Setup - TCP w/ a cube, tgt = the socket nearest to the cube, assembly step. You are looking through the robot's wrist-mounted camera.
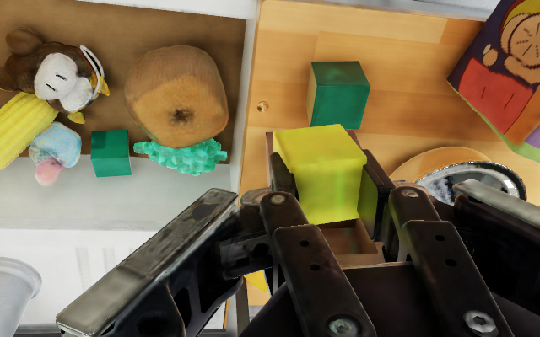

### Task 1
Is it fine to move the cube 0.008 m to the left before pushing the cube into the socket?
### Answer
No. That move goes the wrong way. Roll the cube 9 degrees clockwise, as seen from its back end. Move the cube 0.008 m to the right. Then slide it straight in.

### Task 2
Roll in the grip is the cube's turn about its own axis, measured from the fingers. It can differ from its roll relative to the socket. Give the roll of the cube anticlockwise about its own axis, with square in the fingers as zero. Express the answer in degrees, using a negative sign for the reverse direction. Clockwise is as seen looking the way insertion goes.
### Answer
9

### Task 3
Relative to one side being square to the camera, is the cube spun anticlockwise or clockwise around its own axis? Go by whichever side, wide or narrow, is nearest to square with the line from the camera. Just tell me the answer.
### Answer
anticlockwise

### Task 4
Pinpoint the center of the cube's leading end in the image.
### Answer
(314, 202)

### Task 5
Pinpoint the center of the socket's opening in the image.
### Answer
(330, 227)

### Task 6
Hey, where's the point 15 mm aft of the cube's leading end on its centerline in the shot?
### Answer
(316, 173)

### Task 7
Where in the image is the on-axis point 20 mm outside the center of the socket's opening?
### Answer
(334, 192)

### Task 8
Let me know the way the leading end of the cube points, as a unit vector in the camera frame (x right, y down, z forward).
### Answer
[0.02, 0.84, 0.54]

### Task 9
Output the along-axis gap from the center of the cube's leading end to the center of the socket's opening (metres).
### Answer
0.013

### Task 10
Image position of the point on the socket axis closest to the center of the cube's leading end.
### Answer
(333, 204)

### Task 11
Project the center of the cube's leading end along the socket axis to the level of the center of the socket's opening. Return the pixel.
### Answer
(312, 225)
